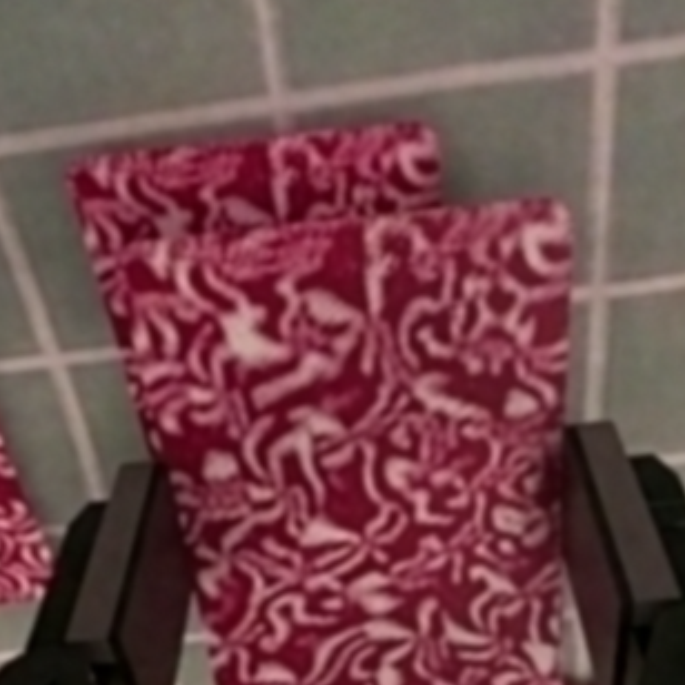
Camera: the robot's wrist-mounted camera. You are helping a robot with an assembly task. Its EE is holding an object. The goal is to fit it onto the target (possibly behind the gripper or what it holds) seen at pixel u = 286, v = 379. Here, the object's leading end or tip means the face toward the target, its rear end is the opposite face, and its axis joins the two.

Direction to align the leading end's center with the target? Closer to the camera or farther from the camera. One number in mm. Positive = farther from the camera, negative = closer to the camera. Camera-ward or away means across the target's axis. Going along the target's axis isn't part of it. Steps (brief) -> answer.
Leading end at (368, 505), target at (286, 379)
Gap along the axis ≈ 36.4 mm
Pushed straight on, it lands at (363, 371)
Its miss has a component of 9.9 px closer to the camera
Scale that way ≈ 4.81 px/mm
Offset = 9.9 / 4.81 = 2.1 mm
Answer: 2.1

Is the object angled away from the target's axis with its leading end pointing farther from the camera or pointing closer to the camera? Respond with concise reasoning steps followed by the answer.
Leading end at (368, 505)
10 mm back along its center line: (370, 544)
If it were straight, that would be at (369, 552)
The difference has a component of 7.2 px closer to the camera
At about 5.27 px/mm, that's 7.2 / 5.27 = 1.4 mm
Its rear end leans asin(1.4 / 10) = 8° that way, so its leading end points farther from the camera
Answer: farther

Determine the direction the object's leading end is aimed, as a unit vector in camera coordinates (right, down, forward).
[0.01, -0.54, 0.84]

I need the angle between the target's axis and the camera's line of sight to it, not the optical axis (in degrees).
33°

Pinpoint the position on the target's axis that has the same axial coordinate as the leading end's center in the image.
(276, 514)

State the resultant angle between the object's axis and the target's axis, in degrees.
8°
